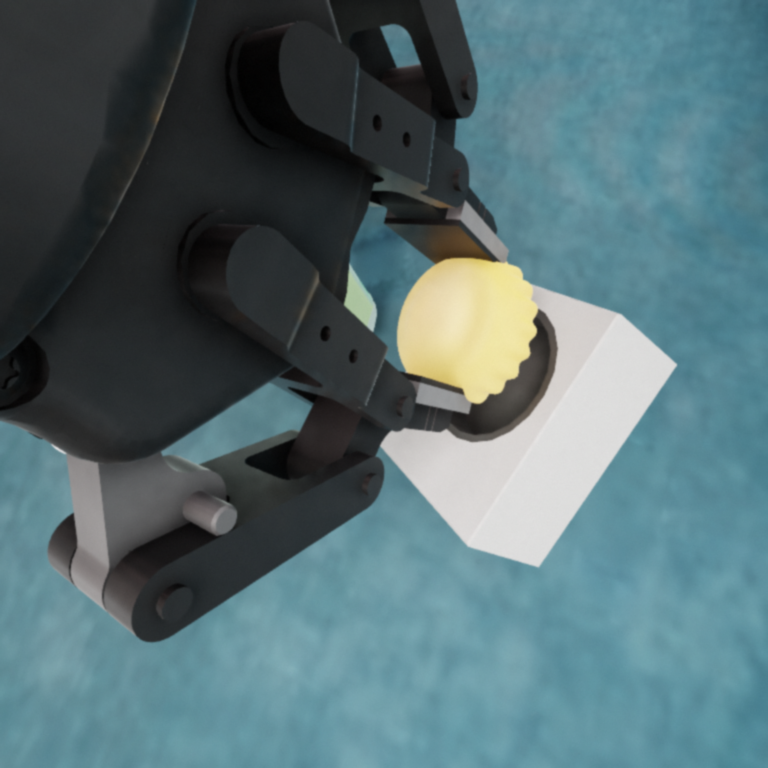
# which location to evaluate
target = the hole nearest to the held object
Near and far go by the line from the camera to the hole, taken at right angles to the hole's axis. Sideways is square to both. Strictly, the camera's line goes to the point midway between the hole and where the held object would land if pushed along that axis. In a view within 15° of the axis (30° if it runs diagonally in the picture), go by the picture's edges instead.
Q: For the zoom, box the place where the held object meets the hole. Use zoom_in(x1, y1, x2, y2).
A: zoom_in(440, 210, 720, 490)
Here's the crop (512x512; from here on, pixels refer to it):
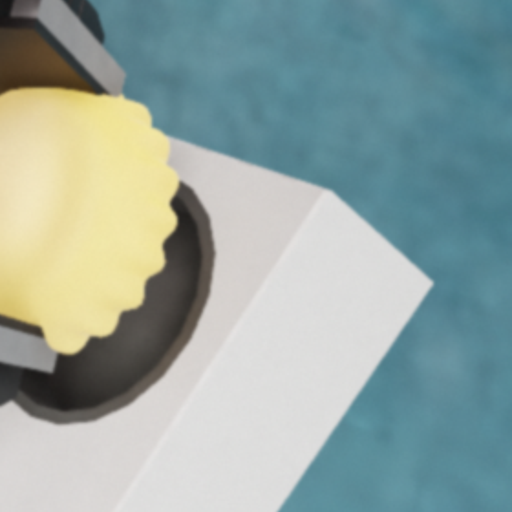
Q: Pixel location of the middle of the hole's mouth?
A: [91, 292]
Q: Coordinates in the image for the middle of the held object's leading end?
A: [69, 227]
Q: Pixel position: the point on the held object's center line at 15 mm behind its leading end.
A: [10, 203]
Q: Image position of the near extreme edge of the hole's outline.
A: [172, 345]
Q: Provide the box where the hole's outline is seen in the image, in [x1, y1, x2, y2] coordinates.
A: [1, 180, 201, 409]
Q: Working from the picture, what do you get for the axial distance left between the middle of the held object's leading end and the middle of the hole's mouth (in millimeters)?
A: 20.4 mm
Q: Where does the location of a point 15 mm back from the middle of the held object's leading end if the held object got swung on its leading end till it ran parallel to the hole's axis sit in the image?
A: [9, 189]
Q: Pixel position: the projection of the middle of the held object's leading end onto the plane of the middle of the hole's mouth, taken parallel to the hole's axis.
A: [141, 274]
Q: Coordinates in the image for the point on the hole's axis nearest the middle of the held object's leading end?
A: [20, 249]
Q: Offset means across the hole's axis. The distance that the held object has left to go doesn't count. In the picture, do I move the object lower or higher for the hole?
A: Move it lower in the picture.
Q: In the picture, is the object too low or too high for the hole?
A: It's too high in the picture.
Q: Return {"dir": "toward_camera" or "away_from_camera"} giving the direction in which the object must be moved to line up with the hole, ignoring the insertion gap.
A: {"dir": "away_from_camera"}
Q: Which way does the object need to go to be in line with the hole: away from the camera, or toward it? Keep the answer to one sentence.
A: It needs to go away from the camera.
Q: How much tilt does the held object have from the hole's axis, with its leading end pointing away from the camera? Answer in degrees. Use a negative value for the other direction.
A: 8
